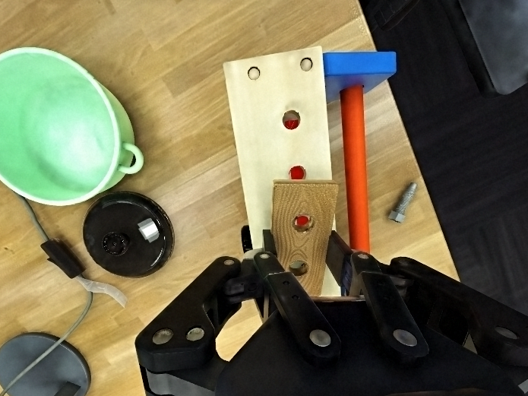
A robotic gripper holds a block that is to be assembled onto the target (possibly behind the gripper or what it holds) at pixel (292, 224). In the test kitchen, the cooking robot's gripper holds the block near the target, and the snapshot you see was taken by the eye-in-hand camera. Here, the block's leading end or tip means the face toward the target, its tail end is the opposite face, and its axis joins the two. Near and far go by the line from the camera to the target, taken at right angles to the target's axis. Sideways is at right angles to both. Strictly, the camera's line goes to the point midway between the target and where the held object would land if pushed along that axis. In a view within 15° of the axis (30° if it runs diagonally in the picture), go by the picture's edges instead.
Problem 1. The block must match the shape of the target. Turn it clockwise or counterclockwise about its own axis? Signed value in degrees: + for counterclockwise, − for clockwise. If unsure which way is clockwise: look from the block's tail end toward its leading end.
9

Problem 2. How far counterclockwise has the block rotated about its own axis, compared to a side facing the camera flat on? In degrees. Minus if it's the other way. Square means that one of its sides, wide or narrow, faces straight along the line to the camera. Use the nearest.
-21

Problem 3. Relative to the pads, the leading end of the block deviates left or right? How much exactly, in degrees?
0 degrees

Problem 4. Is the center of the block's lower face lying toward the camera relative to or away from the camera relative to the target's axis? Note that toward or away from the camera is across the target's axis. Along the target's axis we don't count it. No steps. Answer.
Away

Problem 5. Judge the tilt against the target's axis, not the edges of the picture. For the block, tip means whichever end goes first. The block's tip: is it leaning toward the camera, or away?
toward

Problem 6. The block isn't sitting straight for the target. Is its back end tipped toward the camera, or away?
Away

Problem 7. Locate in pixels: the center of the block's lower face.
(297, 239)

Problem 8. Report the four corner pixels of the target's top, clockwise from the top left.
(221, 61), (322, 43), (346, 348), (269, 357)

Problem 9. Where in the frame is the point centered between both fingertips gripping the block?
(297, 241)

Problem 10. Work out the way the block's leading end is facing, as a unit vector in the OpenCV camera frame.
[-0.01, -0.42, 0.91]

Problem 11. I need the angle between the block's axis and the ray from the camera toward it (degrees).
32 degrees

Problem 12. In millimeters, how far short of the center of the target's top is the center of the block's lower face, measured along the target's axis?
Unclear from this far: about 11 to 31 mm. A closer look would settle it.

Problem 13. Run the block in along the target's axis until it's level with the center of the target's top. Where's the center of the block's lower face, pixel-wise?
(293, 230)

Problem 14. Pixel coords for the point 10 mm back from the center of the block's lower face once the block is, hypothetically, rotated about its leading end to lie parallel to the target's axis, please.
(299, 244)

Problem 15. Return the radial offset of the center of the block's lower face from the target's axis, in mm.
5.4 mm

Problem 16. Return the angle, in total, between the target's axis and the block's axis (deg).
12 degrees
